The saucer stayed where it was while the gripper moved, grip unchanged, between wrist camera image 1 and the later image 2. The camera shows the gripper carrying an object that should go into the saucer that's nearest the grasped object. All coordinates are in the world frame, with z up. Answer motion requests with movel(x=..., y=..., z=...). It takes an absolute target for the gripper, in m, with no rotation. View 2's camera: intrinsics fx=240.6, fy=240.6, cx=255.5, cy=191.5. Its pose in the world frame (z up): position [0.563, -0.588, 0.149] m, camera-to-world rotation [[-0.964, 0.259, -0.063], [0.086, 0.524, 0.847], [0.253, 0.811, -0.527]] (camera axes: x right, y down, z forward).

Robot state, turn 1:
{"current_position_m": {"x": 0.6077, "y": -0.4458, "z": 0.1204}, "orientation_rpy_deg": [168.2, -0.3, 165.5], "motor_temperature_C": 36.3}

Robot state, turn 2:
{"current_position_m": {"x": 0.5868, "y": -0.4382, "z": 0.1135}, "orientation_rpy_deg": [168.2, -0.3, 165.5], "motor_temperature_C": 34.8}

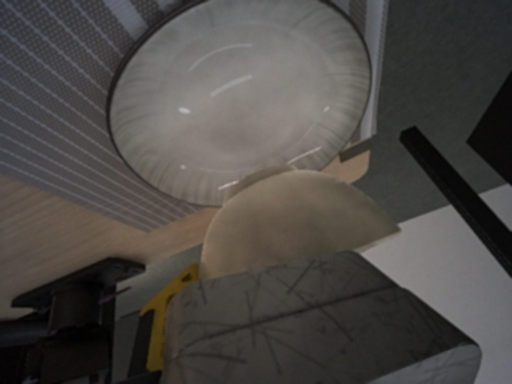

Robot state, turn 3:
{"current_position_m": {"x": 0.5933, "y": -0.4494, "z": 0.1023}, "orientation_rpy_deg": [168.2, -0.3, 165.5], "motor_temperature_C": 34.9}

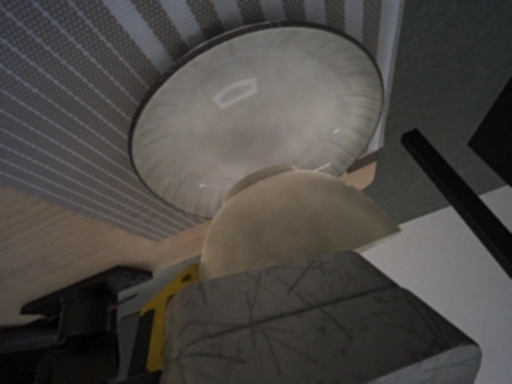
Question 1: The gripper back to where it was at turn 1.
movel(x=0.6077, y=-0.4458, z=0.1204)

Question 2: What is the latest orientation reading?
[168.2, -0.3, 165.5]

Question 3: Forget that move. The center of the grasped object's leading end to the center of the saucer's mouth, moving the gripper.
movel(x=0.5840, y=-0.4519, z=0.0790)
